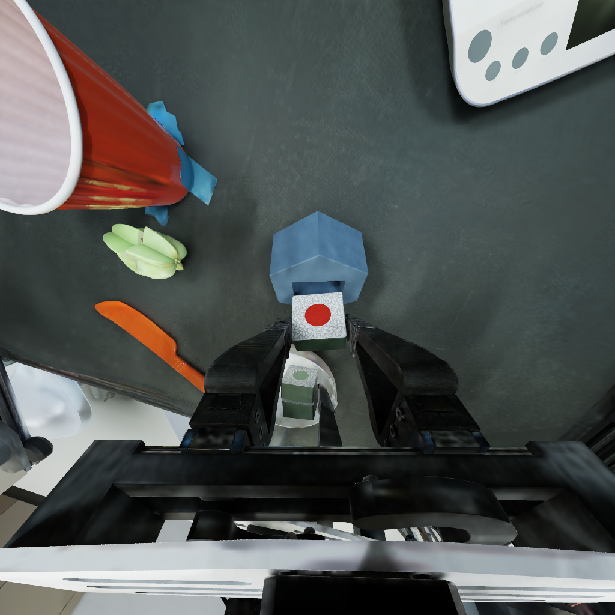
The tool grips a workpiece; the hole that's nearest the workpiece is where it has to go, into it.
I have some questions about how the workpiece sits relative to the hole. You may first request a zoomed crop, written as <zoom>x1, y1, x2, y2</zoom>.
<zoom>270, 270, 380, 380</zoom>
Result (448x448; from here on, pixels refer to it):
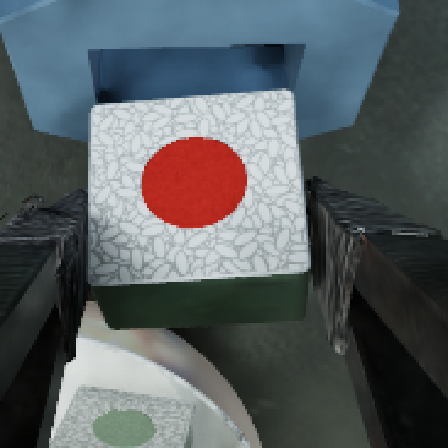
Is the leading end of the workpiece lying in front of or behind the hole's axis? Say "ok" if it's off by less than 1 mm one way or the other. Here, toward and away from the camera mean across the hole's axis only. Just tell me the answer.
behind
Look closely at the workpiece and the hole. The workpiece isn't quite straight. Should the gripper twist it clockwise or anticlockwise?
clockwise
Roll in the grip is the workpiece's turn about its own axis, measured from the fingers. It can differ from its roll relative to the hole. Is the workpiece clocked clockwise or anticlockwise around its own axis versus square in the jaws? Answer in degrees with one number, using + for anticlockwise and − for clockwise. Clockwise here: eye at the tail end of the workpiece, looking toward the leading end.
6
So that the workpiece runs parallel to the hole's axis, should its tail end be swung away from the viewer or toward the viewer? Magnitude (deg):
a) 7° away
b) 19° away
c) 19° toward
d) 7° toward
a
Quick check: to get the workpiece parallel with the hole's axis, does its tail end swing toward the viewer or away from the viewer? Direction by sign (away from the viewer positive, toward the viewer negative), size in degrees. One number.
7
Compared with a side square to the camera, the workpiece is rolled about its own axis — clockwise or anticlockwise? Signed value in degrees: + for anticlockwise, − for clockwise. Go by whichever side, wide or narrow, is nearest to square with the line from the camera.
3
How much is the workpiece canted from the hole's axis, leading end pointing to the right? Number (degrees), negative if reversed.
0
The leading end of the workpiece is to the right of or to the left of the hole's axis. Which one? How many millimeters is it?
0 mm
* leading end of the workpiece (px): [194, 129]
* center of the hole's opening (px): [194, 80]
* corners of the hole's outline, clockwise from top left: [86, 47], [306, 43], [289, 109], [98, 112]
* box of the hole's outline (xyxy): [86, 43, 306, 112]
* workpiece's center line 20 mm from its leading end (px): [197, 218]
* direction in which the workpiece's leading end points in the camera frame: [0.01, -0.83, 0.56]
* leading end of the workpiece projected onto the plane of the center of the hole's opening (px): [193, 94]
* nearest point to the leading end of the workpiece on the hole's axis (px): [195, 116]
